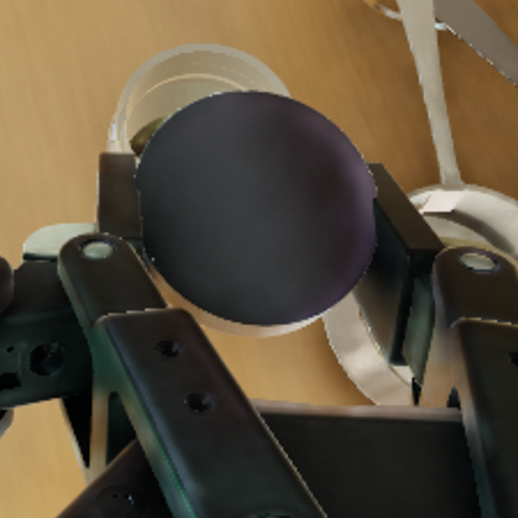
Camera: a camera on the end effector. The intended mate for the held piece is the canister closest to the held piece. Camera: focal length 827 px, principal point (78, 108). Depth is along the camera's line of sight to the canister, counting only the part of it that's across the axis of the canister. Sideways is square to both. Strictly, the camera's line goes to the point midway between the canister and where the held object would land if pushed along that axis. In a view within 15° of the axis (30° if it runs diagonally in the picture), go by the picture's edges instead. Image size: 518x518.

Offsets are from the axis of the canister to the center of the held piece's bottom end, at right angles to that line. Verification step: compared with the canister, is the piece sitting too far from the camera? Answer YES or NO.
NO

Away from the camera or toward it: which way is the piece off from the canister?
toward

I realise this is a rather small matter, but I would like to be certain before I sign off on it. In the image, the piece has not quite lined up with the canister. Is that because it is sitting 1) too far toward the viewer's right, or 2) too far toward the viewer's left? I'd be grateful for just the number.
1
